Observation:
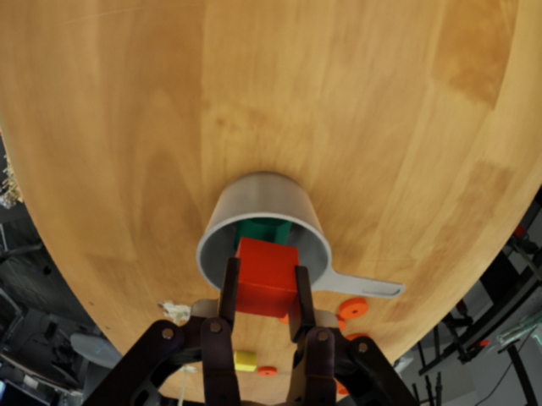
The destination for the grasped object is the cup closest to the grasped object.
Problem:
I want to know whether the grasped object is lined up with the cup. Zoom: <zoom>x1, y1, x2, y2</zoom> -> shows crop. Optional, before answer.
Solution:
<zoom>150, 90, 410, 350</zoom>
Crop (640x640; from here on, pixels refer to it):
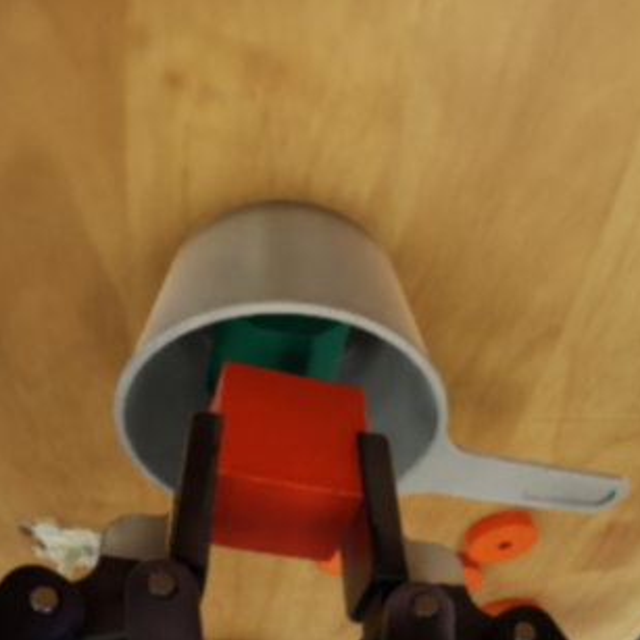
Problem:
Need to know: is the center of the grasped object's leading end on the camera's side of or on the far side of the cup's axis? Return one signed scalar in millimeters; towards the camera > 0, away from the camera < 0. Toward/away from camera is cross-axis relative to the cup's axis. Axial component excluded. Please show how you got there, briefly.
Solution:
Leading end at (280, 412), cup at (280, 435)
Gap along the axis ≈ 1.1 mm
Pushed straight in, it lands at (280, 409)
Its miss has a component of 26.3 px towards the camera
Scale that way ≈ 2.6 px/mm
Offset = 26.3 / 2.6 = 10.1 mm
=> 10.1
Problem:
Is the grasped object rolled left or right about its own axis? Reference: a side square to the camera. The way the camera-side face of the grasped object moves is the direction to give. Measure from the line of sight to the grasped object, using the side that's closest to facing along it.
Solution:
Right
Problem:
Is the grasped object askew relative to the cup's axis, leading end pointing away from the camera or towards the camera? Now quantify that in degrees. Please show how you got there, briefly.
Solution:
If it were straight, the grasped object would be seen about 48° from end-on
It's seen about 47° from end-on
Its back end leans 48 - 47 = 1° towards the camera, so its leading end points away from the camera
=> 1° away
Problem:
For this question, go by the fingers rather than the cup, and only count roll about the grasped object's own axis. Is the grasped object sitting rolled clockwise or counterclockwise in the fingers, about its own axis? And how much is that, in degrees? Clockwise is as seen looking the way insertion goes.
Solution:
5° clockwise
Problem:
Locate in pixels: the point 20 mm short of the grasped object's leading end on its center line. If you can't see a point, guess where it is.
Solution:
(279, 476)
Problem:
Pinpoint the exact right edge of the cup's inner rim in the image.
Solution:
(435, 434)
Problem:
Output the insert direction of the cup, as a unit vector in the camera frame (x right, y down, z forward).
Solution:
[-0.01, -0.58, 0.81]
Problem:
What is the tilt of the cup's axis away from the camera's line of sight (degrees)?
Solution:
50
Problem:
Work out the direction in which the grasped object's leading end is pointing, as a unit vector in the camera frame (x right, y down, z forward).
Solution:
[-0.01, -0.57, 0.82]
